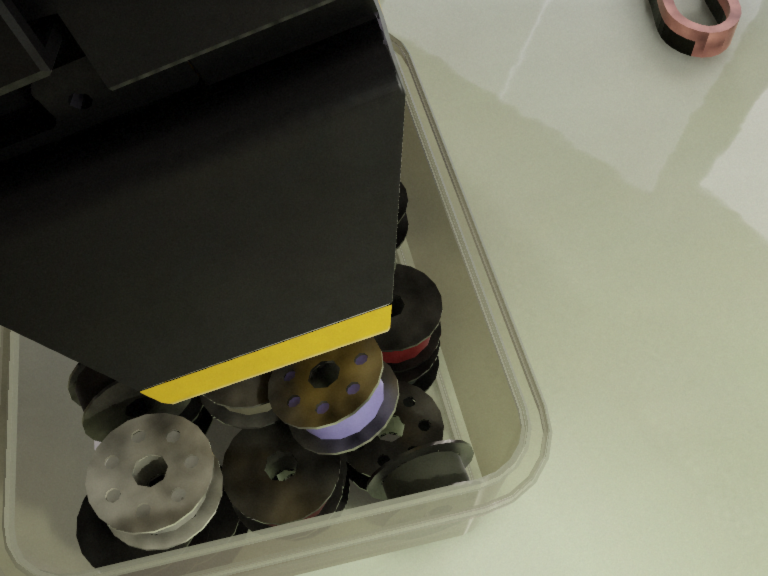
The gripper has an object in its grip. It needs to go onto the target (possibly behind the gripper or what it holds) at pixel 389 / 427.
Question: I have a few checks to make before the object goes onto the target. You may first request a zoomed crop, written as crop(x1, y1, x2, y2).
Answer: crop(140, 206, 510, 576)
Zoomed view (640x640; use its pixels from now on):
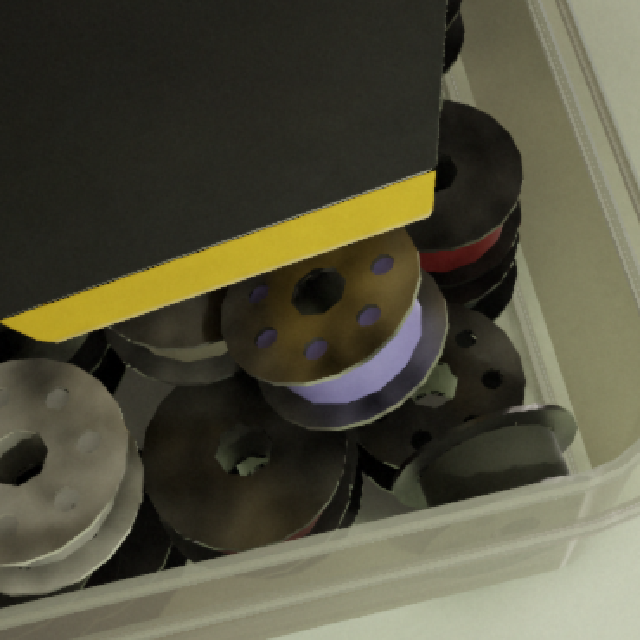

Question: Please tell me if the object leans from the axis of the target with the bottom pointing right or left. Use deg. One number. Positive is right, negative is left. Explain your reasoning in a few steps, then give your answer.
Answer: Bottom at (351, 340)
10 mm back along its center line: (313, 283)
If it were straight, that would be at (344, 291)
The difference has a component of 30.2 px left
At about 10.35 px/mm, that's 30.2 / 10.35 = 2.9 mm
Its upper end leans asin(2.9 / 10) = 17° that way, so its bottom points right
Answer: 17

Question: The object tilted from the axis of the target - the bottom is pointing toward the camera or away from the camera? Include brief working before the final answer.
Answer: Bottom at (351, 340)
10 mm back along its center line: (313, 283)
If it were straight, that would be at (344, 291)
The difference has a component of 13.9 px away from the camera
At about 8.99 px/mm, that's 13.9 / 8.99 = 1.5 mm
Its upper end leans asin(1.5 / 10) = 9° that way, so its bottom points toward the camera
Answer: Toward

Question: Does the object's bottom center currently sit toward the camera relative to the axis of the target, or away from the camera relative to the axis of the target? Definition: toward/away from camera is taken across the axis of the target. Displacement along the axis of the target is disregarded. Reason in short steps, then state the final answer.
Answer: Bottom at (351, 340), target at (431, 383)
Gap along the axis ≈ 14.7 mm
Pushed straight on, it lands at (360, 402)
Its miss has a component of 11.4 px toward the camera
Scale that way ≈ 8.26 px/mm
Offset = 11.4 / 8.26 = 1.4 mm
Answer: Toward

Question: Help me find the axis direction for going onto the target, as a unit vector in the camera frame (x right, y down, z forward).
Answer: [0.03, 0.58, 0.82]
